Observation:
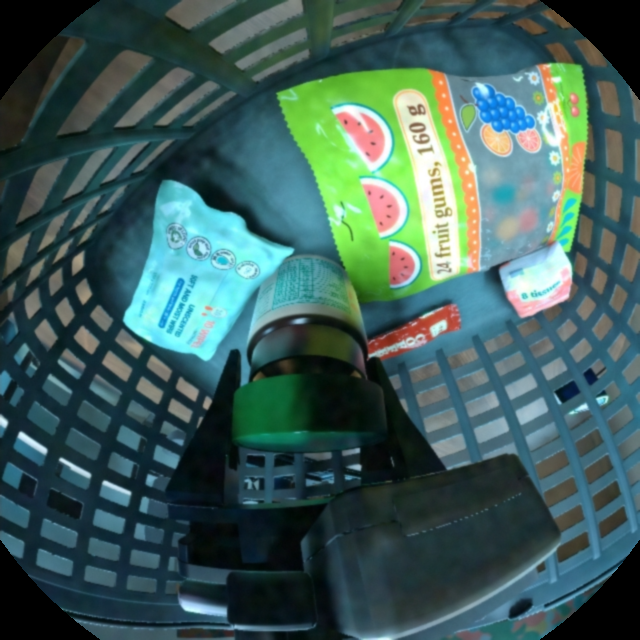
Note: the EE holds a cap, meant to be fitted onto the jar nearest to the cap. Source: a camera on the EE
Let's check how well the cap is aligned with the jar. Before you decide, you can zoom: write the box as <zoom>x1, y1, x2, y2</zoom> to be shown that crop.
<zoom>170, 280, 420, 530</zoom>
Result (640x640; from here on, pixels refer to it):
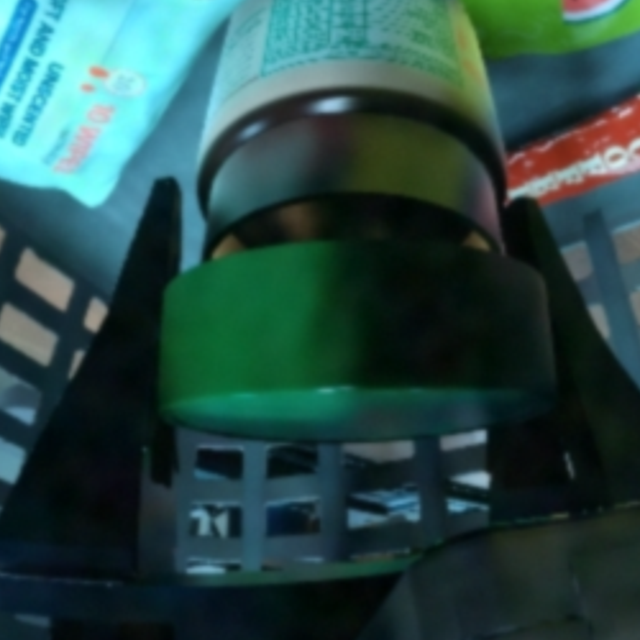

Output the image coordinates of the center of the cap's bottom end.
(354,311)

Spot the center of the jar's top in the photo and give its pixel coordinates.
(353,289)

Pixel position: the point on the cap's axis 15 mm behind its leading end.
(357,393)

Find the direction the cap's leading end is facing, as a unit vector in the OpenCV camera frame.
[-0.05, -0.83, 0.56]

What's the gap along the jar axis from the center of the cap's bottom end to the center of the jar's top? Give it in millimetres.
8.5 mm

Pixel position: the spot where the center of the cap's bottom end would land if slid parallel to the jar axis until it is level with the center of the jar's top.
(353,271)

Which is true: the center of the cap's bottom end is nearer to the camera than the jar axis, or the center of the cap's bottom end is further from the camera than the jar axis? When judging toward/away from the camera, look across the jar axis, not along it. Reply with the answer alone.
nearer

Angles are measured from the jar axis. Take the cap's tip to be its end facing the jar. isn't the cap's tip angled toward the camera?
yes

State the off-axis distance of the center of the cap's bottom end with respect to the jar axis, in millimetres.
6.4
